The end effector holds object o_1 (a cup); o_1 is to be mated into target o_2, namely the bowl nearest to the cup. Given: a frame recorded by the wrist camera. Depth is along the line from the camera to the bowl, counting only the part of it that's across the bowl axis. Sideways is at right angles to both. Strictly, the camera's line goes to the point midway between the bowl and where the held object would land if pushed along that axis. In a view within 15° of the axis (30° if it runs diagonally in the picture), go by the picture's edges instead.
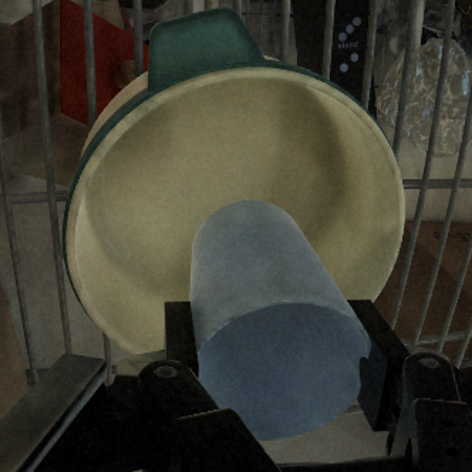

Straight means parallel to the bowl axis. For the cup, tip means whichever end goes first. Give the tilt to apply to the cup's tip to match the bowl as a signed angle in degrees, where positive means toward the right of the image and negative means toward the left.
-5°
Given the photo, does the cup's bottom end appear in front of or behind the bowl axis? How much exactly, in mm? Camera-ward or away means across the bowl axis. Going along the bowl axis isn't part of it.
In front, 1 mm
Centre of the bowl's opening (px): [246, 246]
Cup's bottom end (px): [246, 248]
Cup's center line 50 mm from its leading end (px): [271, 338]
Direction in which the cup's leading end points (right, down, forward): [0.01, -0.49, 0.87]
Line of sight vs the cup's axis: 31 deg
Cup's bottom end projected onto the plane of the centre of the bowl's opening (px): [245, 245]
